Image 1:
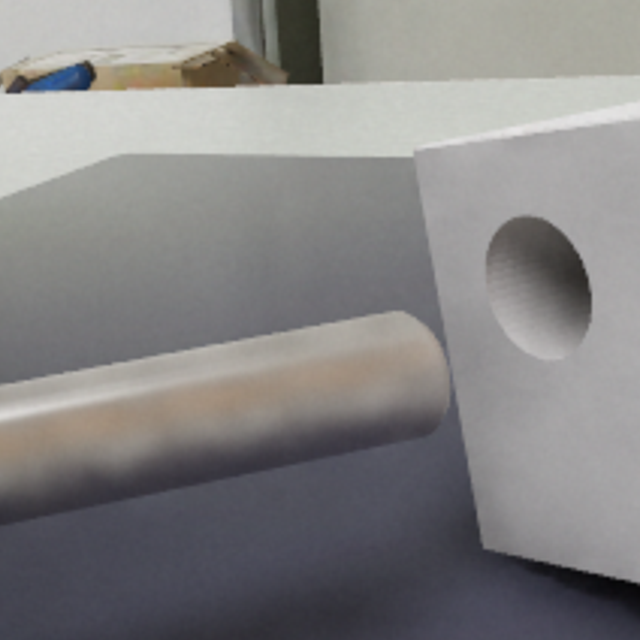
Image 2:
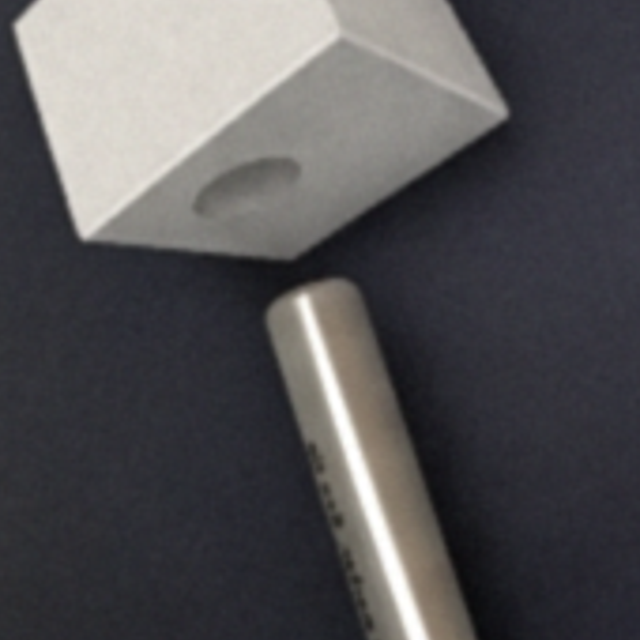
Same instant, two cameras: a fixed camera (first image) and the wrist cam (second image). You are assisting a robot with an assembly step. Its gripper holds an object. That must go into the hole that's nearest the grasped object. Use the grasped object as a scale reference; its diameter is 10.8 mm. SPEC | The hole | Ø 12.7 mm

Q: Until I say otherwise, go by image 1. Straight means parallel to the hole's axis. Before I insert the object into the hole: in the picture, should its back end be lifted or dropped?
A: Dropped
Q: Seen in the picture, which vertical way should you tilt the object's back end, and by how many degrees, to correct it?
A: Down, 3°
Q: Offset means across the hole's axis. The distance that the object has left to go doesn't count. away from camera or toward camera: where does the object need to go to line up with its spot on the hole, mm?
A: toward camera, 1.6 mm
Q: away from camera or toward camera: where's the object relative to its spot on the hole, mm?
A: away from camera, 1.6 mm
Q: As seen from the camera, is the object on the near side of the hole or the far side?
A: far
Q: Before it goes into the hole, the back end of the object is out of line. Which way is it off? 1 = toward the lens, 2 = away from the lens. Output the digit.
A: 2
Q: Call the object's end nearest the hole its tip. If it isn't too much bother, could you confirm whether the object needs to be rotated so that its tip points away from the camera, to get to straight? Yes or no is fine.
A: Yes
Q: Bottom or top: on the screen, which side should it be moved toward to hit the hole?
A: top
